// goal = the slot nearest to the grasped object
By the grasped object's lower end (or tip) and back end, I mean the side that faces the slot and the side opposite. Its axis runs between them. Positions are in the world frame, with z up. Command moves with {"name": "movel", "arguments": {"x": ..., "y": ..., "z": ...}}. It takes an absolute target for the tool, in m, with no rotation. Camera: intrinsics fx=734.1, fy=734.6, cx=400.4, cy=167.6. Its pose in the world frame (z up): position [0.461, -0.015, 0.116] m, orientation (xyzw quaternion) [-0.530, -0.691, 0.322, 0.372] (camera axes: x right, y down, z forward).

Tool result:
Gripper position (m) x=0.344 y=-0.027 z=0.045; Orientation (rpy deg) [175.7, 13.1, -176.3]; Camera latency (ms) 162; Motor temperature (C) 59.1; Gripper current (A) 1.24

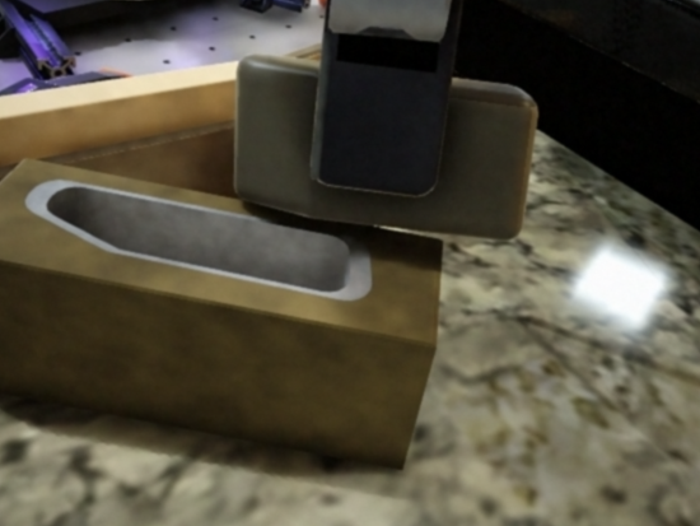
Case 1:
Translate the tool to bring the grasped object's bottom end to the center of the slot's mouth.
{"name": "movel", "arguments": {"x": 0.358, "y": -0.056, "z": 0.041}}
